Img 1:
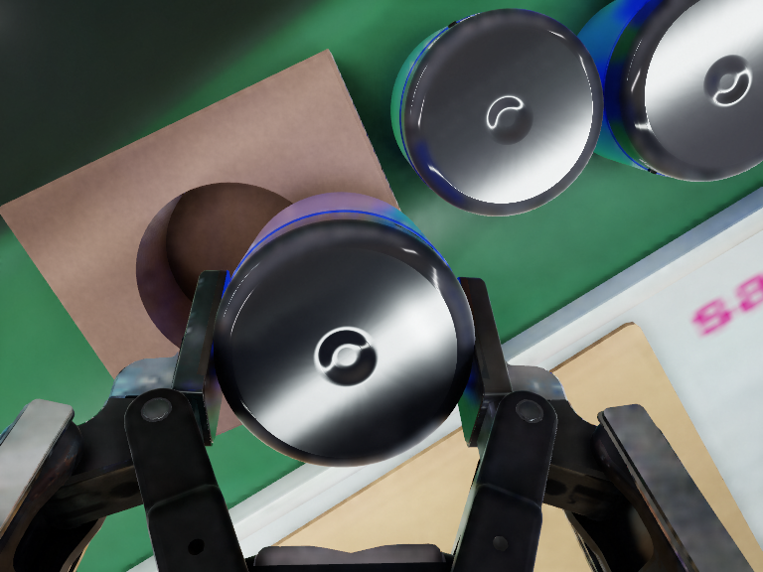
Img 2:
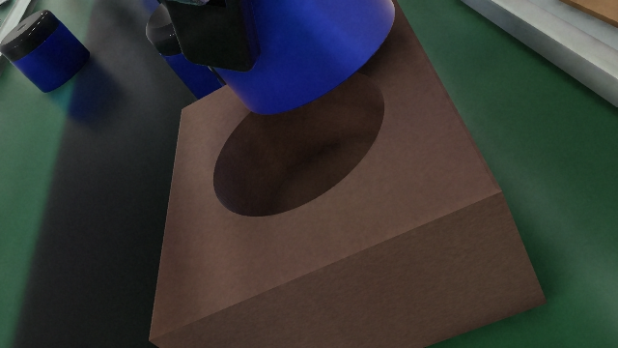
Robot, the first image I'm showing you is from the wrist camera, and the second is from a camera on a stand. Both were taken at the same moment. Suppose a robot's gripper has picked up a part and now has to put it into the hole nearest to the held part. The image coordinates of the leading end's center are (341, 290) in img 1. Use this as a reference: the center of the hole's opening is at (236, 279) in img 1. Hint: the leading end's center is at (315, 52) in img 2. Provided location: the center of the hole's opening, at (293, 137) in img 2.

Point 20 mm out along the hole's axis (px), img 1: (223, 303)
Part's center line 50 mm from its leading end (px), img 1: (346, 351)
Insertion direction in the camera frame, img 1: [-0.06, -0.33, 0.94]
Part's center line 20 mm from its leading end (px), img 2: (282, 3)
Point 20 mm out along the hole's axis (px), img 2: (259, 90)
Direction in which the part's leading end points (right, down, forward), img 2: [0.52, 0.64, 0.56]
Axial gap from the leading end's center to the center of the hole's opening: 6.8 mm
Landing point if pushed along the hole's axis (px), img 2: (324, 67)
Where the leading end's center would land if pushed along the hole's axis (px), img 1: (341, 283)
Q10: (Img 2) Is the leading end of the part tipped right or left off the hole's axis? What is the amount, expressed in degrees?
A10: Right, 2°
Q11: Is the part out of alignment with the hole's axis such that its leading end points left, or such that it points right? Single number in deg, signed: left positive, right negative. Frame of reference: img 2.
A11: -2
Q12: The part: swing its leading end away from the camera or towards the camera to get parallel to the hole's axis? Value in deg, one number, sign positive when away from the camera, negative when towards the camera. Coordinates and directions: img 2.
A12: 4
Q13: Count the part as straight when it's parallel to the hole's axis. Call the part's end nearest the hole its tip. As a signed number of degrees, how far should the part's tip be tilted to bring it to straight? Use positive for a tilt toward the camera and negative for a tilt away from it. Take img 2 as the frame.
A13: -4°
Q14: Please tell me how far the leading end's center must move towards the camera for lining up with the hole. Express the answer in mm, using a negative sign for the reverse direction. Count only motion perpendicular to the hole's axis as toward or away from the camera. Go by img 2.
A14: 25.0
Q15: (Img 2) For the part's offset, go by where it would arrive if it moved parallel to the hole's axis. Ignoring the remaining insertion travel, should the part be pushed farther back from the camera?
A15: No.
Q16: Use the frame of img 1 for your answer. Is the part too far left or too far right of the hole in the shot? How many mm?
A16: Right, 31.5 mm
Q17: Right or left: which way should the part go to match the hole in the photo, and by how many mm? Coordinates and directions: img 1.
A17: Left, 31.5 mm
